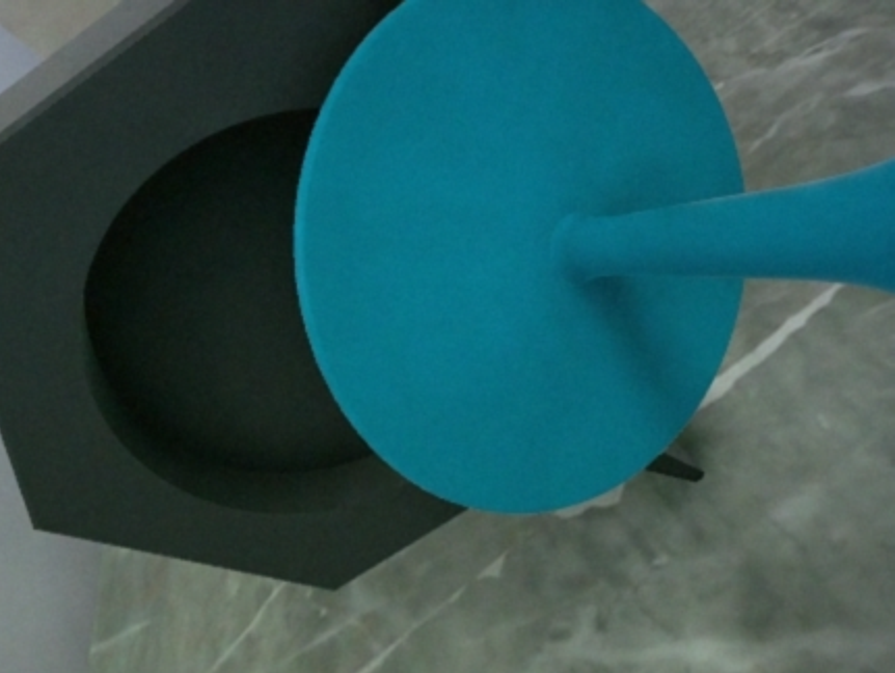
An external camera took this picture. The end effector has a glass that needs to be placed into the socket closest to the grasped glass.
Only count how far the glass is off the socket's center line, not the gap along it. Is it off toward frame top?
Yes
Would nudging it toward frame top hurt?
Yes
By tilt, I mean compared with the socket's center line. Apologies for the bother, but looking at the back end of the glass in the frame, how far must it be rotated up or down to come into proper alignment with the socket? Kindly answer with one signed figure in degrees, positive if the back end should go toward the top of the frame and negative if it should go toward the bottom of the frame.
-24.1°
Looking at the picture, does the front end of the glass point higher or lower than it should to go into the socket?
lower
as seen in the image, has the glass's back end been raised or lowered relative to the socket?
it's been raised.
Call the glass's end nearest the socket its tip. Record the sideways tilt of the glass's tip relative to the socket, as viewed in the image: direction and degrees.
Left, 12.5°
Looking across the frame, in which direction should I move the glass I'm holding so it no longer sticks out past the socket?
To the left.
